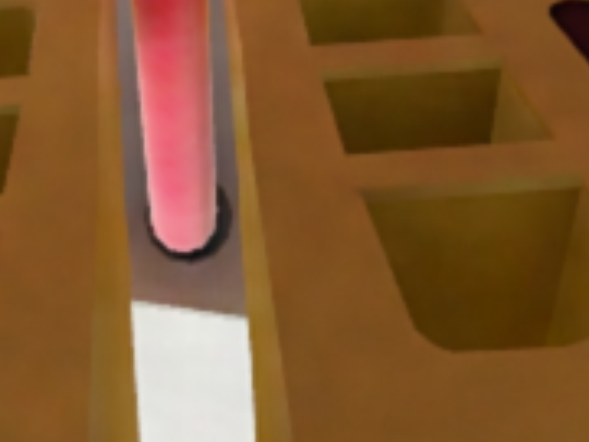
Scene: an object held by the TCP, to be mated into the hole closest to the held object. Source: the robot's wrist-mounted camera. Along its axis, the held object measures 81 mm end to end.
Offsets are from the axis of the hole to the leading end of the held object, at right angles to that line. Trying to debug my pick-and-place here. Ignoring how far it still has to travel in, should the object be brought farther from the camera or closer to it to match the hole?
Farther
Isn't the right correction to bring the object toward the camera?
No
